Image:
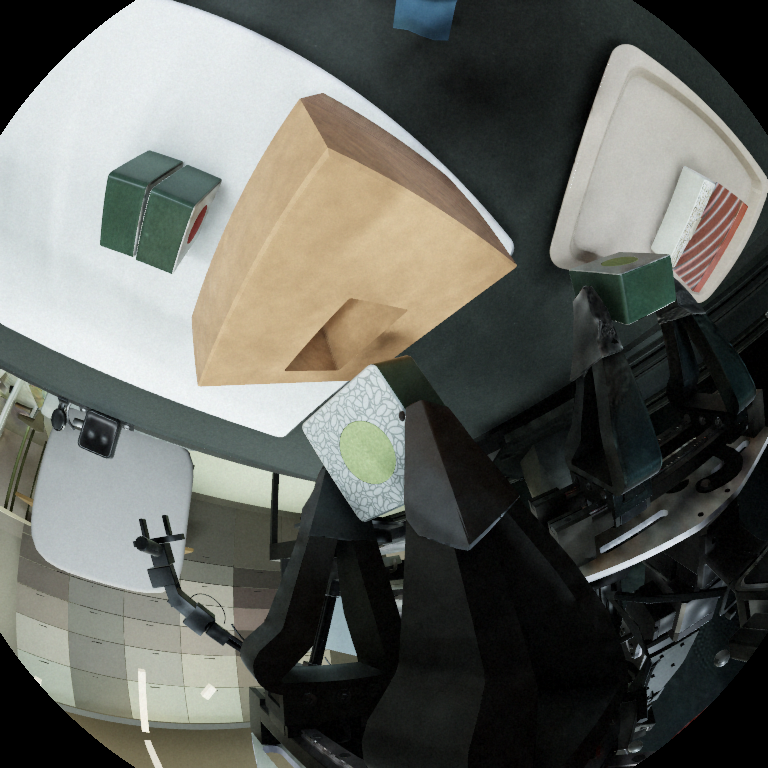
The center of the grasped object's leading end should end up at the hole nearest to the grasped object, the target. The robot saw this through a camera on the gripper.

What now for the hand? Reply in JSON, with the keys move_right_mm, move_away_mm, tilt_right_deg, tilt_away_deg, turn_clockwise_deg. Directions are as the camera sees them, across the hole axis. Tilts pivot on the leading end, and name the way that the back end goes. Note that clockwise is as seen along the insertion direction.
{"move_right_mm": 2.0, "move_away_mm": -0.1, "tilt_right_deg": -13, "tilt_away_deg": -7, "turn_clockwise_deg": -6}

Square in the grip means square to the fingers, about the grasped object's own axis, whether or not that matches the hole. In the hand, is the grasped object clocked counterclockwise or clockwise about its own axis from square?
Clockwise

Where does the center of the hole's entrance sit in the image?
(342, 341)

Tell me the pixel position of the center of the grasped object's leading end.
(352, 390)

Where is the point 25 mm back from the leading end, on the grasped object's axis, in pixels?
(396, 459)

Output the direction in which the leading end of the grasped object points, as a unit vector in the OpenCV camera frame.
[-0.54, -0.83, 0.15]

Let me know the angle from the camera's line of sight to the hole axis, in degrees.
63.6°

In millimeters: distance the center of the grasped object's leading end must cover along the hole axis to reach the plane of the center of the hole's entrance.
16.8 mm

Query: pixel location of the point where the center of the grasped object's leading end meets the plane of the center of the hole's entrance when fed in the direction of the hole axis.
(337, 343)

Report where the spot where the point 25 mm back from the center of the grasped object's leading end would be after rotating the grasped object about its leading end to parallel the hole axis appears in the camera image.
(380, 467)

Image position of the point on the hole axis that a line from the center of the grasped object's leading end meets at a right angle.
(358, 387)
